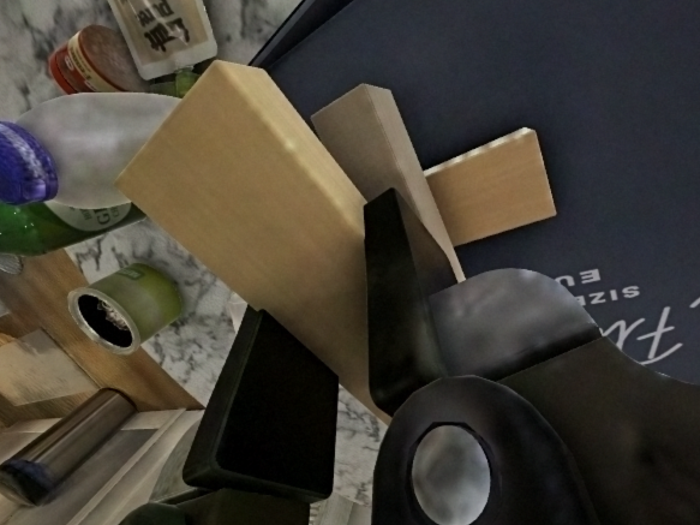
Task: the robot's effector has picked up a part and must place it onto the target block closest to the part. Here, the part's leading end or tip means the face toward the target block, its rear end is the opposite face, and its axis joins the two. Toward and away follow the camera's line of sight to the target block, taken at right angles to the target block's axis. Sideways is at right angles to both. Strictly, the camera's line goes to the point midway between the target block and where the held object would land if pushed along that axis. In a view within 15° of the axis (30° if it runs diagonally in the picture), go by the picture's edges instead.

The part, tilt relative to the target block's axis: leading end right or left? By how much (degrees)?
left, 12°
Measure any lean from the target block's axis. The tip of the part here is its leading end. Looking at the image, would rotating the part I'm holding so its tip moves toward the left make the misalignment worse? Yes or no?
Yes
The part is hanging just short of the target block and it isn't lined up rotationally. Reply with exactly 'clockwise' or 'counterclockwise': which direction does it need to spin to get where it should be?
clockwise
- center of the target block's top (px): (403, 251)
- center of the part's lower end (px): (351, 271)
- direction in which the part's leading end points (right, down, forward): [0.07, -0.49, 0.87]
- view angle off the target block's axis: 26°
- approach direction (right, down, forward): [0.27, -0.44, 0.86]
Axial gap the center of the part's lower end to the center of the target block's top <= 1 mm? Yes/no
no
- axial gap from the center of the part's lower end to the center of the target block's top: 14.4 mm
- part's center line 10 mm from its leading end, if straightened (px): (334, 296)
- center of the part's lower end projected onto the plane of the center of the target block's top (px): (369, 245)
